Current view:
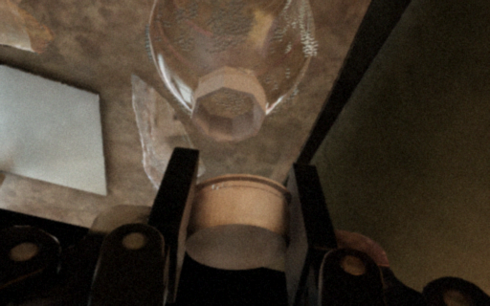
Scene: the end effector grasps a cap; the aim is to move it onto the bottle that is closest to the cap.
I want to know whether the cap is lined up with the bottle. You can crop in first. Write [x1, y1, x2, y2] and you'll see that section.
[80, 0, 360, 280]
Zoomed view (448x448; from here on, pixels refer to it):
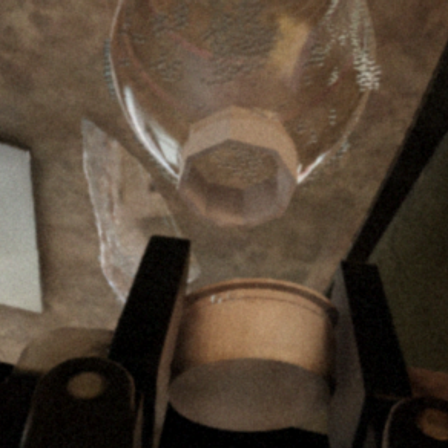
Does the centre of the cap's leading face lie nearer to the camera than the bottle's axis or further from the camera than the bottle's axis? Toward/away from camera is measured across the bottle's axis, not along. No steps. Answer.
Further
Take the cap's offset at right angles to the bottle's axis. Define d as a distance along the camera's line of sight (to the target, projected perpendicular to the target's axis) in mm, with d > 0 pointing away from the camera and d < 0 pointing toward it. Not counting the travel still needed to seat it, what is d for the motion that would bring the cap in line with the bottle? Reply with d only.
-3.8
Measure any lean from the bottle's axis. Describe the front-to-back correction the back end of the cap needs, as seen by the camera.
Leaning toward the camera
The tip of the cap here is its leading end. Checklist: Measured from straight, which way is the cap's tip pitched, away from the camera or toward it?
The tip is pitched 5.0° toward the camera.
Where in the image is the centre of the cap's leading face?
(254, 326)
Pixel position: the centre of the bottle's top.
(236, 187)
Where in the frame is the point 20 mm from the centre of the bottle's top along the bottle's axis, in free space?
(233, 259)
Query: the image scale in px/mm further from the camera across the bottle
3.7
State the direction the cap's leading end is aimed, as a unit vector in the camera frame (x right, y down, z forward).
[0.00, -0.78, 0.63]
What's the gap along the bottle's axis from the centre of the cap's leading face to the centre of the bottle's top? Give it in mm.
32.5 mm
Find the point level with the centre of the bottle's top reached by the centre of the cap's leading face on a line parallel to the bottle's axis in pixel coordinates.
(255, 201)
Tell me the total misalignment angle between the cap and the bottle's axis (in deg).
5.0 deg
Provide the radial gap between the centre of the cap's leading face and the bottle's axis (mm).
5.5 mm
